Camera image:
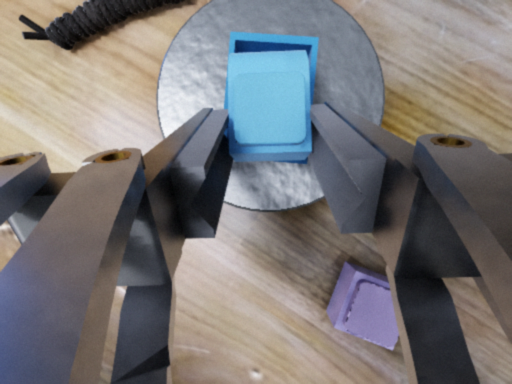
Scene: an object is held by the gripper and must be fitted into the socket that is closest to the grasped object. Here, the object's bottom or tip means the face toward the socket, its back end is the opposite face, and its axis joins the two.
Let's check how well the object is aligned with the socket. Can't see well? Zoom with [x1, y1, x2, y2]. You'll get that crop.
[120, 0, 400, 280]
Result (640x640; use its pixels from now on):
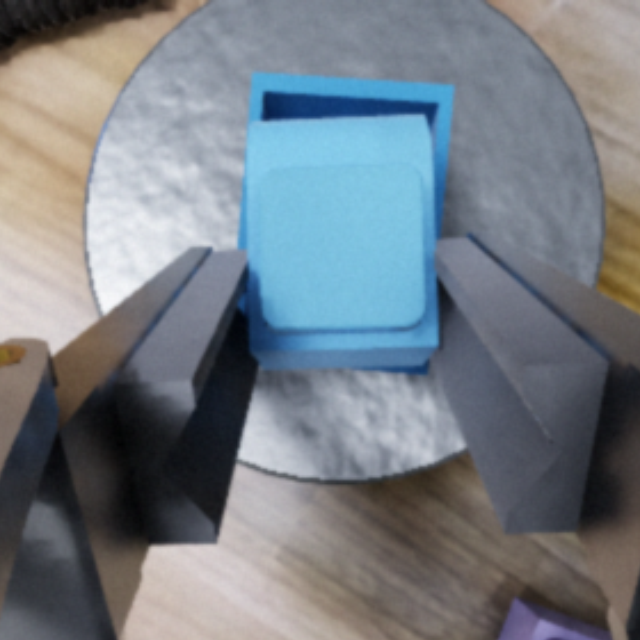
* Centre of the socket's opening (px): [339, 223]
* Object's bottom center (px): [339, 249]
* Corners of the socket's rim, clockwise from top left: [263, 91], [439, 102], [416, 356], [241, 341]
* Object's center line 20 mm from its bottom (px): [340, 206]
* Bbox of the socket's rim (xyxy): [241, 91, 439, 356]
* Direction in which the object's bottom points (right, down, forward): [0.04, 0.05, 1.00]
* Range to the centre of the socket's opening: 13.7 cm
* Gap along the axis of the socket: 7.4 mm
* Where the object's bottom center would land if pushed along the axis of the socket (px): [339, 260]
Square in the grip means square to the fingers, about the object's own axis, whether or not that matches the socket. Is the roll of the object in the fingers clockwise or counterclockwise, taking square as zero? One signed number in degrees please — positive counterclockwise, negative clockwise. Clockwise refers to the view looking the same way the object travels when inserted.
-1
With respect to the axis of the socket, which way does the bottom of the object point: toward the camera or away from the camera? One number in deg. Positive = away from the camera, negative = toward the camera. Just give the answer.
-3
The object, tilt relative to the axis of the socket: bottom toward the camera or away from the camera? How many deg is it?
Toward, 3°
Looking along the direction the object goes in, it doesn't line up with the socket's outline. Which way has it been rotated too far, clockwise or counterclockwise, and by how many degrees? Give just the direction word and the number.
counterclockwise 6
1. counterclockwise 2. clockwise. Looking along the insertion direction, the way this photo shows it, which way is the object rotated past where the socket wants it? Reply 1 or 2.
1
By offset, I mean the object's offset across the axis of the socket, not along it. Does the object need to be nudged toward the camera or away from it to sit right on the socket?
Away from it
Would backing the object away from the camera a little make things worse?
No
